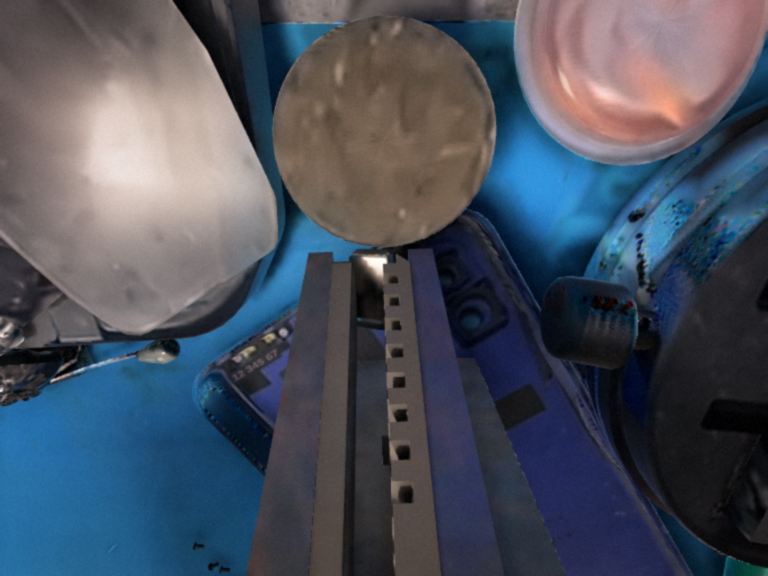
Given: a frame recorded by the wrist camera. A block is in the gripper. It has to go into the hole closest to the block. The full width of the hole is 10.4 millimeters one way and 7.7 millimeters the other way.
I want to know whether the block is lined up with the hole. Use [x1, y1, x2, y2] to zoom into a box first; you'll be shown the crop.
[170, 240, 460, 530]
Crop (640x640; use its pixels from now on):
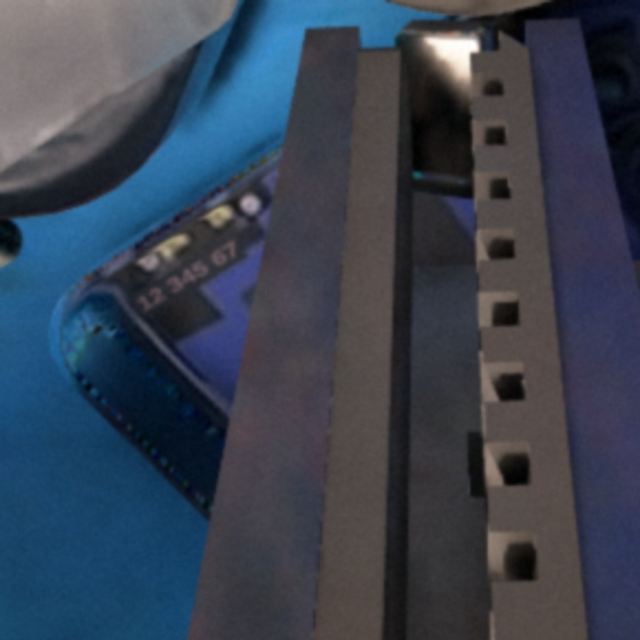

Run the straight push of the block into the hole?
No. Roll the block 12.7° anticlockwise, as seen from its rear end. Shift the block 6.0 mm to the right and 1.4 mm toward the viewer. Then slide it straight in.

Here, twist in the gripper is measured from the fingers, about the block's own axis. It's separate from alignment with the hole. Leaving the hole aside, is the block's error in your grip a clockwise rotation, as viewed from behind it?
Yes

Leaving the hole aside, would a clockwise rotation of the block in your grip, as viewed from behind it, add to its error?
Yes

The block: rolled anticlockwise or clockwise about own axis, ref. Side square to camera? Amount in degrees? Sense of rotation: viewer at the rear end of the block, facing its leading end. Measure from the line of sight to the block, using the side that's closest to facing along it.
14.2° clockwise
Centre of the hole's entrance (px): [530, 461]
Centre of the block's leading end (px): [449, 188]
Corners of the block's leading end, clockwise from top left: [415, 175], [495, 181], [486, 202], [402, 196]
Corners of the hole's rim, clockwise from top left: [467, 431], [588, 428], [600, 494], [468, 498]
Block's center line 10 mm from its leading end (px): [446, 61]
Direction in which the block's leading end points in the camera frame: [0.02, 0.94, 0.34]
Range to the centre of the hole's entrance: 8.2 cm

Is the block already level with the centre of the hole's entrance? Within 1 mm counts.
No
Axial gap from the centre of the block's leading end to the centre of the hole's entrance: 24.3 mm
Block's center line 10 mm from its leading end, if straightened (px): [445, 61]
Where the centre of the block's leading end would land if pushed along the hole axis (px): [458, 450]
